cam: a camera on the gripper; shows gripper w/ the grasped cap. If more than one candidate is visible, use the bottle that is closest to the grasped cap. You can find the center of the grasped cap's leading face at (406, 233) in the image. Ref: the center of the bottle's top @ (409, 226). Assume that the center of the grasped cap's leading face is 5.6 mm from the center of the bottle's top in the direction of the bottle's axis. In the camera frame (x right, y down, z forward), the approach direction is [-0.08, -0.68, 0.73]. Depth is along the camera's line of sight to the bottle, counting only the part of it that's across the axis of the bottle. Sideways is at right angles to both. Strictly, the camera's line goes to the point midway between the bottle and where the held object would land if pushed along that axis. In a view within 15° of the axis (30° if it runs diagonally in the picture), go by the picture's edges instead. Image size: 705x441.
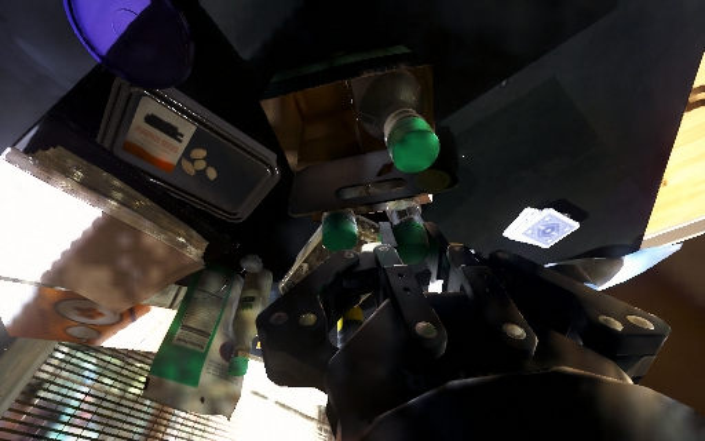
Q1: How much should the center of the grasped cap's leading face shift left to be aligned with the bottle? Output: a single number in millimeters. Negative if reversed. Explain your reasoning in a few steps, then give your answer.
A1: Leading end at (406, 233), bottle at (409, 226)
Gap along the axis ≈ 5.6 mm
Pushed straight on, it lands at (404, 227)
Its miss has a component of 4.6 px left
Scale that way ≈ 1.47 px/mm
Offset = 4.6 / 1.47 = 3.1 mm
So: -3.1
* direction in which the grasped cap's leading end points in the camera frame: [0.02, -0.76, 0.65]
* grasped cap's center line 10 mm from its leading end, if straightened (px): (410, 244)
